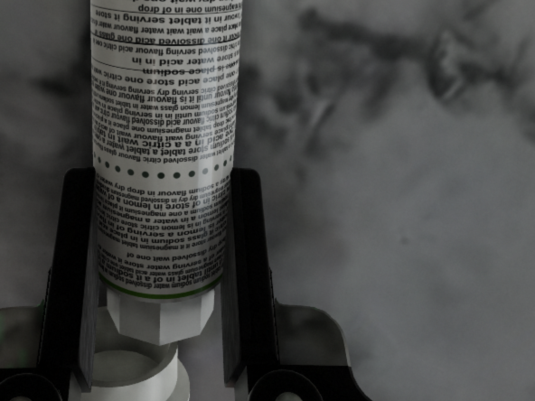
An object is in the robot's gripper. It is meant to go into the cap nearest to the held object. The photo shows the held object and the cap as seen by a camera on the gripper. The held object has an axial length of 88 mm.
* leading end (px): x=160, y=309
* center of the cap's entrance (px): x=114, y=341
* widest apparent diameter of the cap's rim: 112 px
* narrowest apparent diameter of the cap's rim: 71 px
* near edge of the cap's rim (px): x=111, y=381
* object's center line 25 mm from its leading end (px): x=162, y=208
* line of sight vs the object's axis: 53°
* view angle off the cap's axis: 54°
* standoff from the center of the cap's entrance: 8.1 mm
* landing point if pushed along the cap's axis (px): x=159, y=341
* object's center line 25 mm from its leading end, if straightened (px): x=163, y=205
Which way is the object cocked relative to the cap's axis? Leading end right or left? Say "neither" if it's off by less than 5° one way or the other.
neither
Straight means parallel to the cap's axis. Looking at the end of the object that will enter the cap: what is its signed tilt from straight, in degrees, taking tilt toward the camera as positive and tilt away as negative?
-3°
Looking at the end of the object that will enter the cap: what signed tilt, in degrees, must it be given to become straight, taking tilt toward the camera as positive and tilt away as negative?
3°
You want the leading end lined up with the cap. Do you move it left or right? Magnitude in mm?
10.2 mm left
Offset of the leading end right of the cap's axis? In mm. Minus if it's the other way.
+10.2
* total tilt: 3°
